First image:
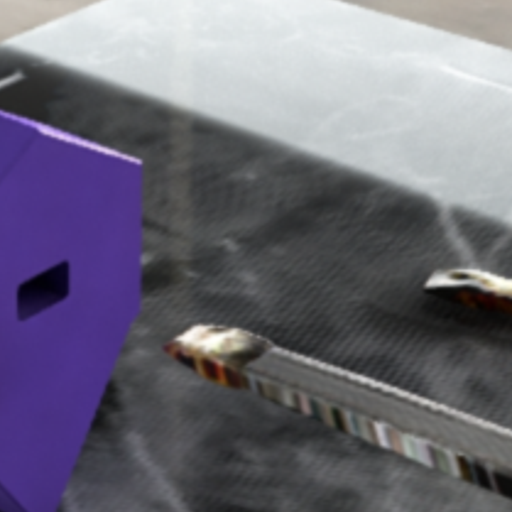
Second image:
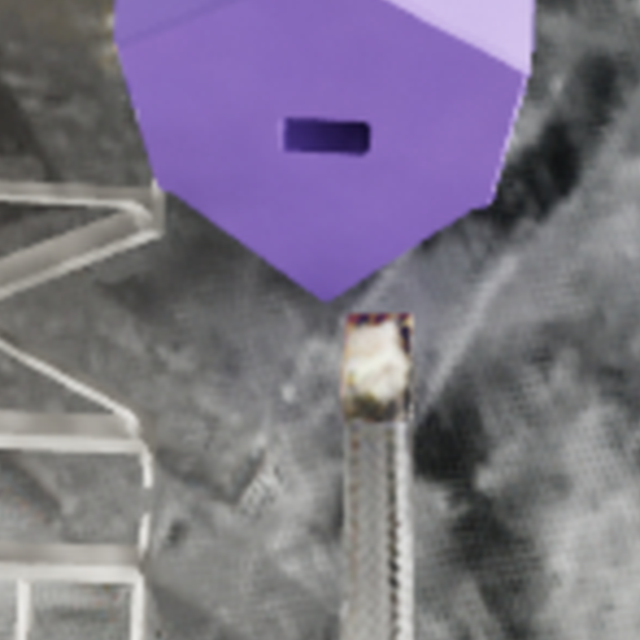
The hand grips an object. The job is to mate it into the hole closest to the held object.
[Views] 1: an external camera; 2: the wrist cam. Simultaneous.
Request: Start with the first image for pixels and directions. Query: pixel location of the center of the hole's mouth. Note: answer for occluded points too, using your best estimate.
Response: (43, 291)
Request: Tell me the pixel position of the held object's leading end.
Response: (179, 337)
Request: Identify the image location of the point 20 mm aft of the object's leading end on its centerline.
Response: (325, 393)
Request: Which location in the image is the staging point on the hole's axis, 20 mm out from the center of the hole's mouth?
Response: (176, 349)
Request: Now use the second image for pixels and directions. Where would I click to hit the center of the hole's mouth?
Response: (324, 136)
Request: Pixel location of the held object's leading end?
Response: (378, 314)
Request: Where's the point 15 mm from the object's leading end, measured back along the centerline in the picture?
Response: (378, 465)
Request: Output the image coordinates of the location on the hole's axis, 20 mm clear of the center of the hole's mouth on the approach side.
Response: (317, 344)
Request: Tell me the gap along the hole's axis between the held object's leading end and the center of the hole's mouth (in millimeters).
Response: 16 mm
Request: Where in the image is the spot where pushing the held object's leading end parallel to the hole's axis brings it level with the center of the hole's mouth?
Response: (383, 157)
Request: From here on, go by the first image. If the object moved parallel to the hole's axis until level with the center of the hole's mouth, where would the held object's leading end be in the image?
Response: (77, 293)
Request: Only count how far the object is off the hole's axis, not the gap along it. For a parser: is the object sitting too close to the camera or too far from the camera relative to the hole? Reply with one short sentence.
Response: It is too far from the camera.
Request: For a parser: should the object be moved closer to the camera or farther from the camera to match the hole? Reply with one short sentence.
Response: It should be moved closer to the camera.
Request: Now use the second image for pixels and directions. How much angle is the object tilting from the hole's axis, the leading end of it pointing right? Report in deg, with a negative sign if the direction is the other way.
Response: -2
